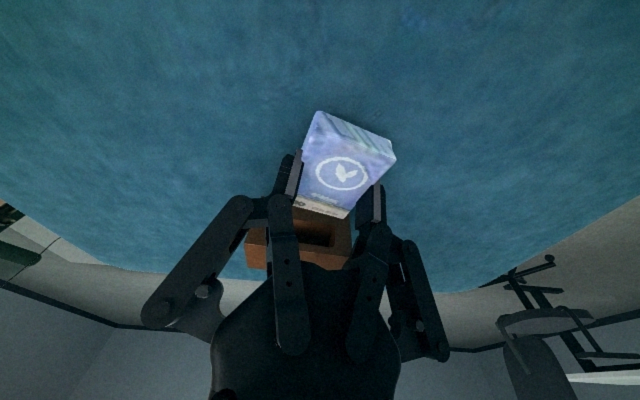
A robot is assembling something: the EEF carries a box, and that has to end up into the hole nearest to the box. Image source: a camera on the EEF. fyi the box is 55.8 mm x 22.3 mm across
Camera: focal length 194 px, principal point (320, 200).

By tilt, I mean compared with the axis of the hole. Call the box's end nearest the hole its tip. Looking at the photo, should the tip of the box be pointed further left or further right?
It should be pointed further right.
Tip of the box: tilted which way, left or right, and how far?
10° to the left
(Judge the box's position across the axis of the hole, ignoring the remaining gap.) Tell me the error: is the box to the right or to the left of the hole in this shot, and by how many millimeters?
To the right, 3 millimeters
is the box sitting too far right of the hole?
yes
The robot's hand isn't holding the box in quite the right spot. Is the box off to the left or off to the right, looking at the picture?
It's off to the right.
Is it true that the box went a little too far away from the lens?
Yes
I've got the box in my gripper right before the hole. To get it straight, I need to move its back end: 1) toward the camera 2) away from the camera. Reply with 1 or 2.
2
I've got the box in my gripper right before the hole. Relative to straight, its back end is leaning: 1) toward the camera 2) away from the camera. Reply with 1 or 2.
1
